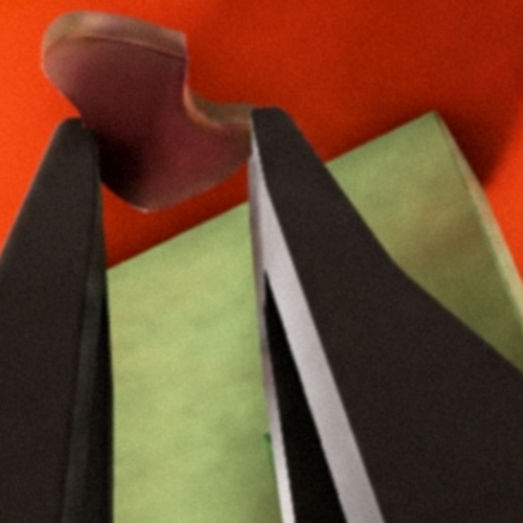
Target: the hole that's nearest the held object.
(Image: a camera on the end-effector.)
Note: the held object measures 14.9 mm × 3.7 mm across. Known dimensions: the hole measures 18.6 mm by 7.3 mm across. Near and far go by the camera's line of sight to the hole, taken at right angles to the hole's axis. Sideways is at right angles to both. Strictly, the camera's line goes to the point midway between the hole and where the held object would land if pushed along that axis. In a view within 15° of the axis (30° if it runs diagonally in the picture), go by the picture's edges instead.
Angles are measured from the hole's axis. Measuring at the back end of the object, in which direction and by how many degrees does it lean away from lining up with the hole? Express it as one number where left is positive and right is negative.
+3°
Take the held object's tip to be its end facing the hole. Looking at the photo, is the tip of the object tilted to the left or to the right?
To the right.
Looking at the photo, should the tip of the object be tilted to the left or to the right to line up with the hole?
To the left.
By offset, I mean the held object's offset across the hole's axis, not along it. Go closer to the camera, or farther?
Closer.
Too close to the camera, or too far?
Too far.
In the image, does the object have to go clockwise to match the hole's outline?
No.
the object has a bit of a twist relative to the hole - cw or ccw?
cw
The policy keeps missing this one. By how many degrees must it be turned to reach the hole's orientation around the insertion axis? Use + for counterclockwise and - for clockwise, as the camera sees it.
4°
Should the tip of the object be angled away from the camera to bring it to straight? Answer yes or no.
yes
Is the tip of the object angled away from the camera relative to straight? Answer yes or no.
no
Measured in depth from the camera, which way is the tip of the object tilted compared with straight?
Toward the camera
